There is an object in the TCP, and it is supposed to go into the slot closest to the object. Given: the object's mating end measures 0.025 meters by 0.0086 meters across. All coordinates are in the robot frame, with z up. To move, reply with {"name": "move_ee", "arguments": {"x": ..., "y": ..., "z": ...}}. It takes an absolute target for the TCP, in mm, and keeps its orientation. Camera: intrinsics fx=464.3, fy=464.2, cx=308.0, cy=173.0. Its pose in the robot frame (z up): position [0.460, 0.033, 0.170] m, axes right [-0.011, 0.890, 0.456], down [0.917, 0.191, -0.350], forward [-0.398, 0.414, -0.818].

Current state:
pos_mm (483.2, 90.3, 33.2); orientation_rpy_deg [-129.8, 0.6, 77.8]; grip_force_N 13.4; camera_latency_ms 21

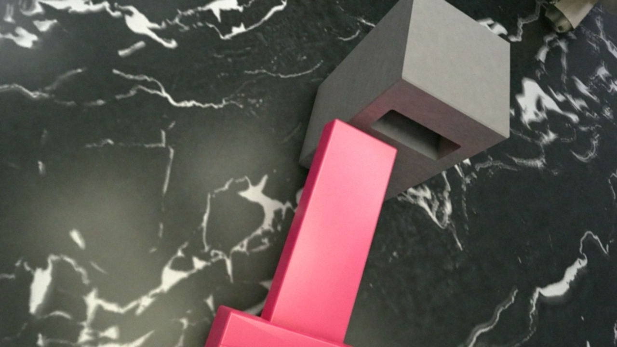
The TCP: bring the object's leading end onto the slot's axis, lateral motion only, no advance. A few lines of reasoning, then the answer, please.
Now at (483.2, 90.3, 33.2)
Move by (3.7, 16.0, 7.2)
x: 483.2 + 3.7 = 486.9
y: 90.3 + 16.0 = 106.3
z: 33.2 + 7.2 = 40.4
Answer: {"name": "move_ee", "arguments": {"x": 486.9, "y": 106.3, "z": 40.4}}
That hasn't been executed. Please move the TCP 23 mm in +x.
{"name": "move_ee", "arguments": {"x": 506.2, "y": 90.3, "z": 33.2}}
